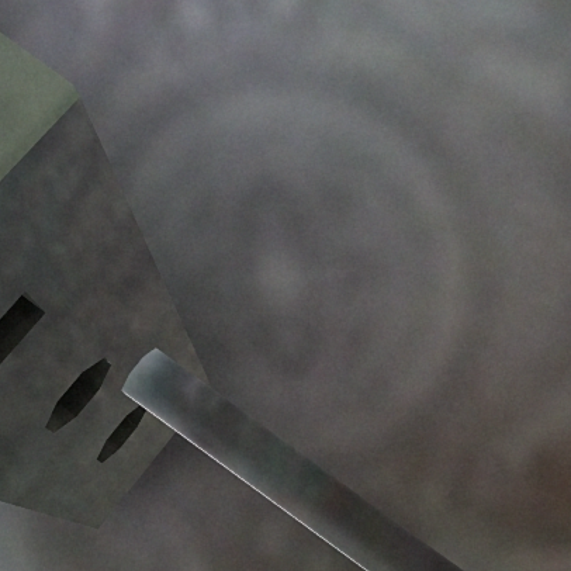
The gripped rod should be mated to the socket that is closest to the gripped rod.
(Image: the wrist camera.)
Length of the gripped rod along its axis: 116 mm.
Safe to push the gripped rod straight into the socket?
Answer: No. Move the gripped rod 4.7 mm toward the bottom of the picture and 3.1 mm further from the camera. Then push it straight in.

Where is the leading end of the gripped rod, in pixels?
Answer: (140, 370)

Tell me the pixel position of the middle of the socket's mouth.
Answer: (79, 395)

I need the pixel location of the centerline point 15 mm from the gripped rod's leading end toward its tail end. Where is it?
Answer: (283, 475)

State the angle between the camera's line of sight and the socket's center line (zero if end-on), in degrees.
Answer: 74

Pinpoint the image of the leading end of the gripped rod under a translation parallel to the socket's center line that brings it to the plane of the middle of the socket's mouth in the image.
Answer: (107, 345)

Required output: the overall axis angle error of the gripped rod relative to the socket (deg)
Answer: 1
